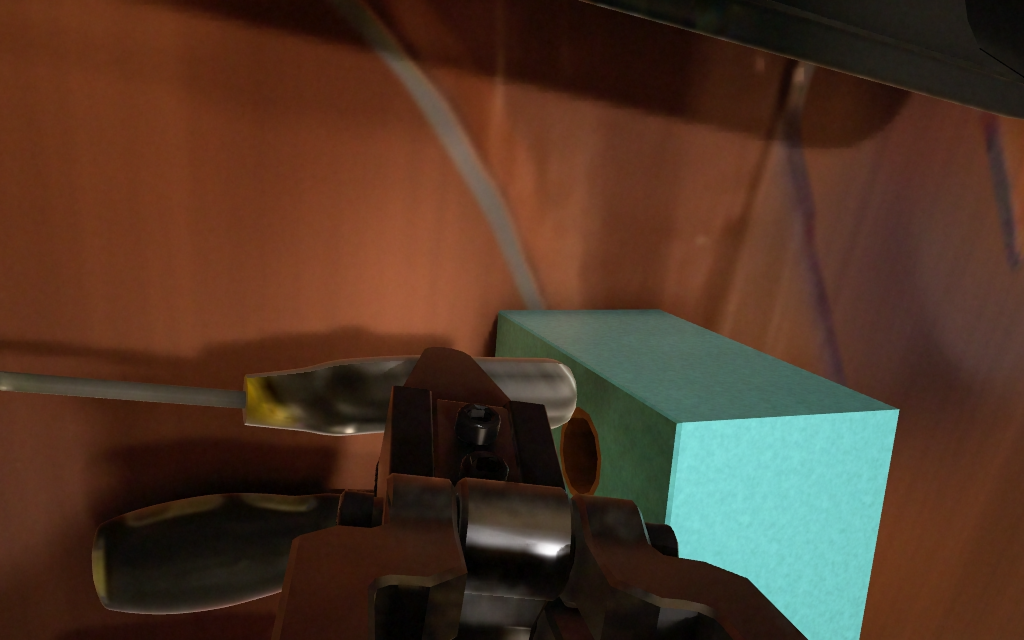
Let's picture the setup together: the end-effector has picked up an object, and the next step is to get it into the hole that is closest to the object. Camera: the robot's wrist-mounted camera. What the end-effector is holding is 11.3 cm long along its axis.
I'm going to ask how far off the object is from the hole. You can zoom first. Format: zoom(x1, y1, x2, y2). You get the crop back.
zoom(300, 170, 740, 610)
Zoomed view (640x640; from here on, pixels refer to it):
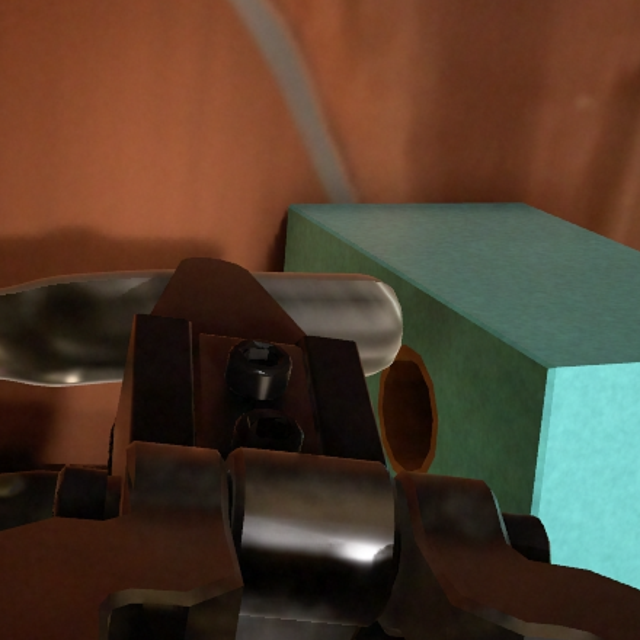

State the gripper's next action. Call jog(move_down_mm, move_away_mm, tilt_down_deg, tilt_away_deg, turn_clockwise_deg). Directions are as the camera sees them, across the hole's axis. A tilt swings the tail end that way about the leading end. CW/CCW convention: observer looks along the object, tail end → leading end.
jog(11.2, 11.4, 3, 2, 0)

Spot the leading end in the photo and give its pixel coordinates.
(388, 326)

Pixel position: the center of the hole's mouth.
(406, 413)

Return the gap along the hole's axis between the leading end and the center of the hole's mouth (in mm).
7.1 mm

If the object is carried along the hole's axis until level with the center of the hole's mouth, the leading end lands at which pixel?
(440, 323)

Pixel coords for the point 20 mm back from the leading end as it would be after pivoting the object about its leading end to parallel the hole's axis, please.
(233, 332)

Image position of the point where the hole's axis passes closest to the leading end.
(357, 417)

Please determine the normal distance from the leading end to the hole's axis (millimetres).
16.0 mm
